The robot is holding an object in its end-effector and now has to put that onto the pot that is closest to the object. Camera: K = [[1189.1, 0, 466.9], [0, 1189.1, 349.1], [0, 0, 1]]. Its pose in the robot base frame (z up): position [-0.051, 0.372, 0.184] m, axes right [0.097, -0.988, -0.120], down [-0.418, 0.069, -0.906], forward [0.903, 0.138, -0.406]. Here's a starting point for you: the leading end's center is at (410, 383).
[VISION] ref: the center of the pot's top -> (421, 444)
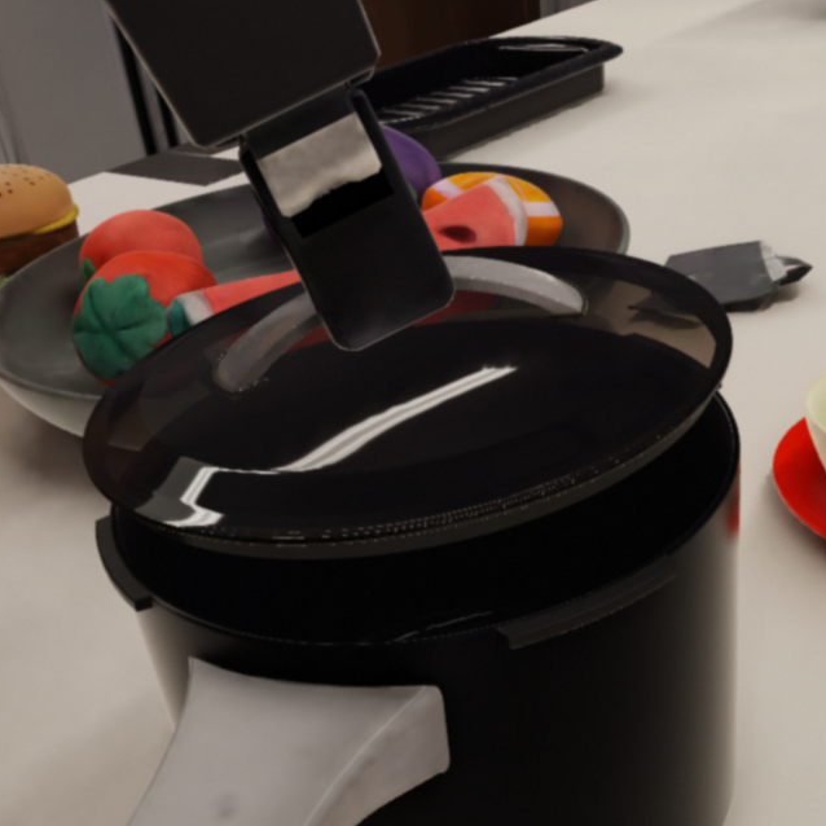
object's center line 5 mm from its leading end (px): (405, 358)
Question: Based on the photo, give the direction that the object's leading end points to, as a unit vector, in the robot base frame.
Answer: [0.00, -0.04, -1.00]
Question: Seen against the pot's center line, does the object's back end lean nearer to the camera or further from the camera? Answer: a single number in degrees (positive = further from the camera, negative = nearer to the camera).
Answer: 1
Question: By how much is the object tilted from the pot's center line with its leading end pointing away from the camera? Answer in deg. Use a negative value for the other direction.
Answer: -1
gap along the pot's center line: 12.8 mm
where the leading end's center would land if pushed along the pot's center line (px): (420, 446)
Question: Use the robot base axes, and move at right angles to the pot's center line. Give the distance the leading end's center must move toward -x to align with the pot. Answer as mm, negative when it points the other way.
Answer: -0.7
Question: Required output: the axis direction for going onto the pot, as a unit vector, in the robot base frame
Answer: [0.00, 0.00, -1.00]
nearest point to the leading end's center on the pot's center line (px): (411, 381)
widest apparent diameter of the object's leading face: 626 px
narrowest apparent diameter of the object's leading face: 266 px
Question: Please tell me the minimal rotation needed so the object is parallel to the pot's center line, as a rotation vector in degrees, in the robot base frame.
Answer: [2, 0, 0]
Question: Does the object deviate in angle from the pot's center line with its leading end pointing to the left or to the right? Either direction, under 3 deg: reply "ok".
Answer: ok
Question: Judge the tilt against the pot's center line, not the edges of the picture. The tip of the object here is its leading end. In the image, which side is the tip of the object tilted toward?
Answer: Right
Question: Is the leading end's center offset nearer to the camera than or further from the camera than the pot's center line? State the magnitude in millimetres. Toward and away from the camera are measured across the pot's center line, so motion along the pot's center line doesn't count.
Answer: nearer, 0.6 mm
